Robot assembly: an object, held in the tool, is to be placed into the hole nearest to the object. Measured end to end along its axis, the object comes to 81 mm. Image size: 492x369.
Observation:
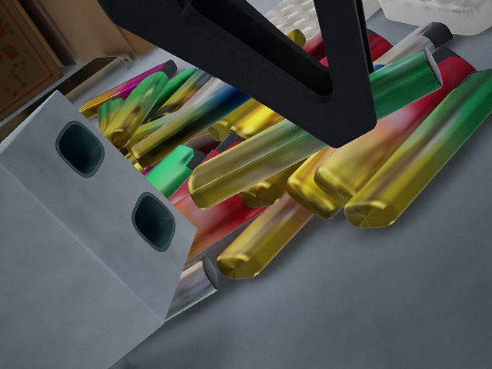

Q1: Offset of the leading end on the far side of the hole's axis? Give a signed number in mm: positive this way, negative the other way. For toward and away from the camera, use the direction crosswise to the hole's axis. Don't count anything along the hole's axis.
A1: 6.1
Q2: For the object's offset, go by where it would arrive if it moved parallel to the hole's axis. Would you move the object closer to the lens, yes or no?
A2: Yes
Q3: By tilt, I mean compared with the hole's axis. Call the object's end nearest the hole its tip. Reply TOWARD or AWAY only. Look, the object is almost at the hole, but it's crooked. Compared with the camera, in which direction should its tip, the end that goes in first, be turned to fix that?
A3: AWAY
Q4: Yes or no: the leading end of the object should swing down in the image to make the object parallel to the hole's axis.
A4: Yes
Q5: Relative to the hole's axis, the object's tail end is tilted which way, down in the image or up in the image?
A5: Down
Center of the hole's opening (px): (154, 221)
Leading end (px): (196, 190)
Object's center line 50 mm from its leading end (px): (339, 114)
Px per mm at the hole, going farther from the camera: 1.4
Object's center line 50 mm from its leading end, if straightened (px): (318, 87)
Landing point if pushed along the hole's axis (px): (163, 218)
